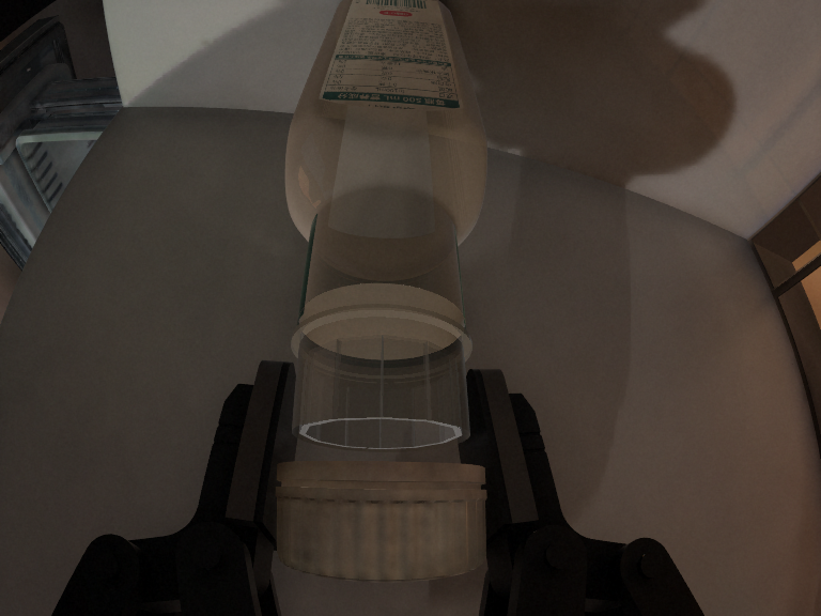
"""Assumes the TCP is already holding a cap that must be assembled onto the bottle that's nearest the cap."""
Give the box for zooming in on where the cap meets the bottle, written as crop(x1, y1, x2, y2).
crop(260, 326, 550, 616)
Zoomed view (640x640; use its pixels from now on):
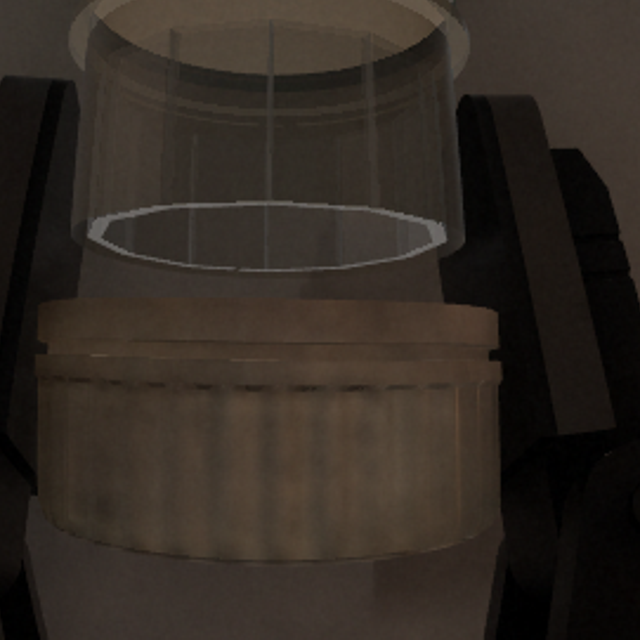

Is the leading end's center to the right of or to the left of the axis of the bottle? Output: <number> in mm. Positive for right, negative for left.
0.1

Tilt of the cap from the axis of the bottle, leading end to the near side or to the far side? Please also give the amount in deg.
1° to the near side

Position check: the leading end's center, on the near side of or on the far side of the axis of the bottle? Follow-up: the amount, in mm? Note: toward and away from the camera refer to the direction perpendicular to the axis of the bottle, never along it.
5.1 mm to the near side

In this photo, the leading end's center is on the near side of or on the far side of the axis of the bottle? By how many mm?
5.1 mm to the near side
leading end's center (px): (268, 320)
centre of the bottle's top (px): (267, 243)
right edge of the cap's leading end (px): (491, 315)
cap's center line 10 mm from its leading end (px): (268, 428)
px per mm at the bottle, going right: 10.2
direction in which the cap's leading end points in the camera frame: [-0.02, -0.88, 0.47]
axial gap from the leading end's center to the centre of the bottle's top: 8.2 mm
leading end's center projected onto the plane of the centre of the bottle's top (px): (268, 233)
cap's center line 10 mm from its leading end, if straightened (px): (269, 428)
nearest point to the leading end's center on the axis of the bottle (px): (267, 326)
